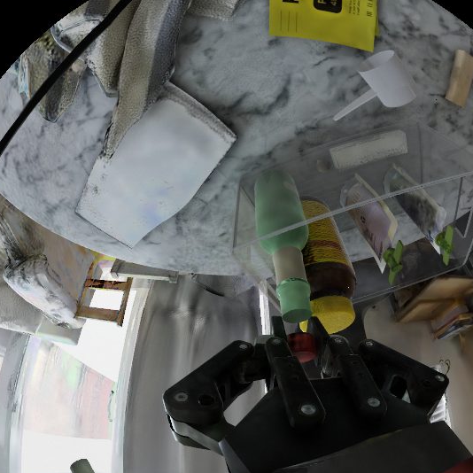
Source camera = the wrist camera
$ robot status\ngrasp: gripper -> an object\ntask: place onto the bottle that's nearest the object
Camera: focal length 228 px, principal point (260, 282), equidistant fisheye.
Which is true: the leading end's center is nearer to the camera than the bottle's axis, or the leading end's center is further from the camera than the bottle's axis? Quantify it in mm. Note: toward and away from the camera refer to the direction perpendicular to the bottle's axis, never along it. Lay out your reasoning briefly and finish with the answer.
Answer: Leading end at (297, 339), bottle at (297, 316)
Gap along the axis ≈ 16.5 mm
Pushed straight on, it lands at (294, 318)
Its miss has a component of 1.9 px further from the camera
Scale that way ≈ 0.63 px/mm
Offset = 1.9 / 0.63 = 3.0 mm
Final answer: further, 3.0 mm
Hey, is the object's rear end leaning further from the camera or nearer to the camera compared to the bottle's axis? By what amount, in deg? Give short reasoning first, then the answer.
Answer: If it were straight, the object would be seen about 69° from end-on
It's seen about 64° from end-on
Its rear end leans 69 - 64 = 5° nearer to the camera, so its leading end points further from the camera
Final answer: nearer, 5°
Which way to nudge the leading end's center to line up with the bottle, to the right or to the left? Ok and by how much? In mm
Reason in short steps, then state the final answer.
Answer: Leading end at (297, 339), bottle at (297, 316)
Gap along the axis ≈ 16.5 mm
Pushed straight on, it lands at (294, 318)
Its miss has a component of 3.4 px to the left
Scale that way ≈ 1.4 px/mm
Offset = 3.4 / 1.4 = 2.4 mm
Final answer: right, 2.4 mm
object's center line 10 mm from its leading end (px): (298, 353)
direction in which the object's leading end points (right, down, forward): [-0.02, -0.76, 0.65]
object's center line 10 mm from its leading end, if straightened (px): (298, 353)
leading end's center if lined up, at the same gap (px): (300, 337)
